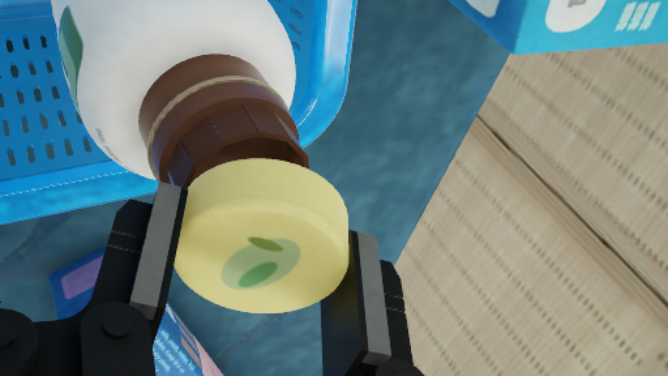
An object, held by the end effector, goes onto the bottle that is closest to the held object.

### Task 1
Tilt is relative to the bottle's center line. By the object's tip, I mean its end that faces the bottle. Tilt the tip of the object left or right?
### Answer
Left

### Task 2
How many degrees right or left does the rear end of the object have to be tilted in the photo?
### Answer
24° right.

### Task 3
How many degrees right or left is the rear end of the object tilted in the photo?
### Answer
24° left.
